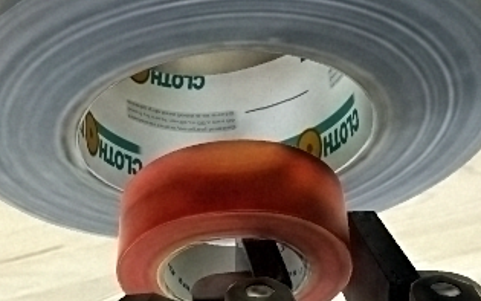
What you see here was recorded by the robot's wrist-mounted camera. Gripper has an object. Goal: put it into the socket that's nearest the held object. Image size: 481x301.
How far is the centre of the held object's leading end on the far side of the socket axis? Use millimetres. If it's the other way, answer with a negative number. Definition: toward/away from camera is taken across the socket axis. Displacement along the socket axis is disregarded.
0.9

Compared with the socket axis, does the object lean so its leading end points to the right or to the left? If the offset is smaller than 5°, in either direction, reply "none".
none

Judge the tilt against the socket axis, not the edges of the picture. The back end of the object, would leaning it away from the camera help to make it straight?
Yes
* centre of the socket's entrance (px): (225,141)
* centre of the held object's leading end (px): (231,209)
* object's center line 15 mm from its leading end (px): (235,263)
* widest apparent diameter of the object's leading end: 222 px
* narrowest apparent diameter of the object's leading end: 127 px
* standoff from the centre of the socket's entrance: 18.5 mm
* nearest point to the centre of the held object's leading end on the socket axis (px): (230,208)
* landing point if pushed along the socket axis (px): (226,143)
